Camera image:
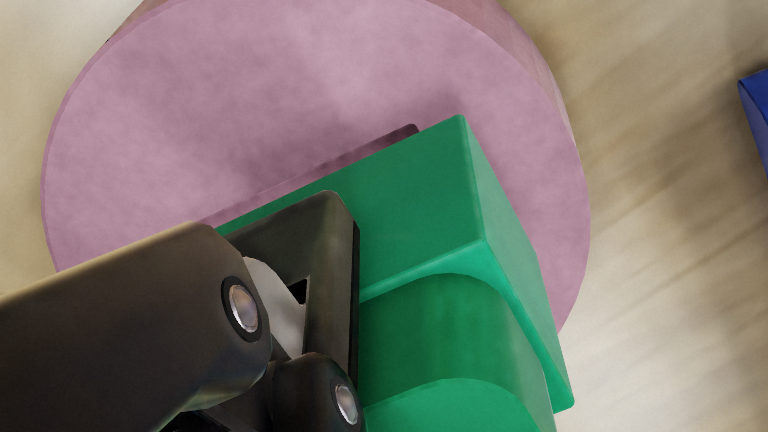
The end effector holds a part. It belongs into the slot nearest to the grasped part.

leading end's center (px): (336, 260)
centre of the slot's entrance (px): (313, 246)
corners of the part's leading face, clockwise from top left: (135, 264), (462, 111), (538, 256), (232, 385)
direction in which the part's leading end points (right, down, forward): [0.00, -0.51, 0.86]
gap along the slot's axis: 27.1 mm
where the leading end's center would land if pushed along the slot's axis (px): (349, 185)
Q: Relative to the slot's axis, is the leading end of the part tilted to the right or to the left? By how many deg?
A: 3° left
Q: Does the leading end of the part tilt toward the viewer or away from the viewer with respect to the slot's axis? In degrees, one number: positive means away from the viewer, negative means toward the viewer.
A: +1
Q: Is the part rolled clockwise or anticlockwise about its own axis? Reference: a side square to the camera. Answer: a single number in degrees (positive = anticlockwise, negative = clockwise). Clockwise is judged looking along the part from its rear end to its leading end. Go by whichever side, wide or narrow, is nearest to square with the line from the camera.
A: +33
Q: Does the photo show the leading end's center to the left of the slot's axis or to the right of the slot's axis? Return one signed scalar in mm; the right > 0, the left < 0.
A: +4.9
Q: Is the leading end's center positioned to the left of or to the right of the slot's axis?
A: right
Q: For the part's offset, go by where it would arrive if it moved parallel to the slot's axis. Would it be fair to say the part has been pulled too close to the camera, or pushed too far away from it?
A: pulled
